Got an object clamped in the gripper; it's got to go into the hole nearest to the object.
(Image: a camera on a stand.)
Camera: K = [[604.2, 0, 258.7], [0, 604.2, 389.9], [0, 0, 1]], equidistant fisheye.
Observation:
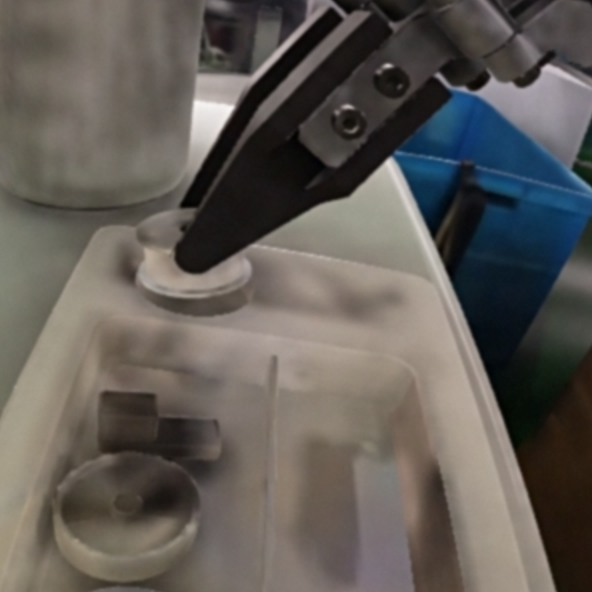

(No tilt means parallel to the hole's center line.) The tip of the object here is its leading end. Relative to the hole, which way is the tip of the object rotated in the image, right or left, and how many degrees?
Right, 8 degrees
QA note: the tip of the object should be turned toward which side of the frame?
Left
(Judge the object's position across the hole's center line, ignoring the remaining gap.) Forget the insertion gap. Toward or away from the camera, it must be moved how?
Away from the camera
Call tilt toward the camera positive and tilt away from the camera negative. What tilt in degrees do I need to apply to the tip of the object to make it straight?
-5°
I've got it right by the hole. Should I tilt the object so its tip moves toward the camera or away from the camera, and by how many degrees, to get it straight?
Tip away from the camera, 5°
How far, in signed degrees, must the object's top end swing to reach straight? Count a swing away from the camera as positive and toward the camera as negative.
-5°
